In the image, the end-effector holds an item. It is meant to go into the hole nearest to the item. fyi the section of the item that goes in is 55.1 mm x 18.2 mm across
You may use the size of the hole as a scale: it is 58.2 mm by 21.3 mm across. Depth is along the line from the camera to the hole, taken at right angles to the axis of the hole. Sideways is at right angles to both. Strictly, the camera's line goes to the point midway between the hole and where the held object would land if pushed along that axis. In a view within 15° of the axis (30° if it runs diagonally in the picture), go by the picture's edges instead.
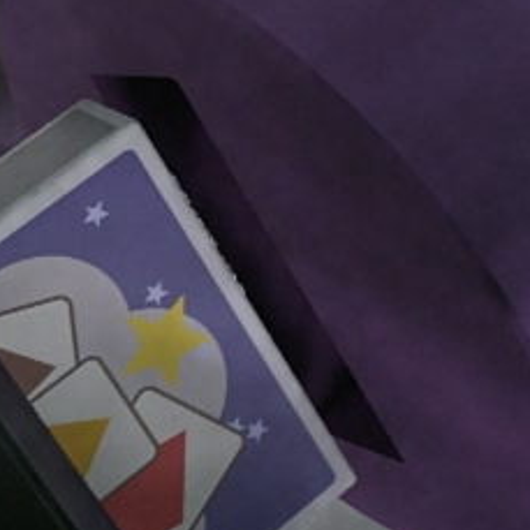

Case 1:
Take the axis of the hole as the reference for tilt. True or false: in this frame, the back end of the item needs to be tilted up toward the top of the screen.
False
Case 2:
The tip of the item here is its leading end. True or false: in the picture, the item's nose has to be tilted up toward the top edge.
True
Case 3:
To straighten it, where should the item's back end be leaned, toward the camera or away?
It should be leaned toward the camera.
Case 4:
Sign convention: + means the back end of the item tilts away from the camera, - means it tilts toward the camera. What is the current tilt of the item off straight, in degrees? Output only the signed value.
+8.9
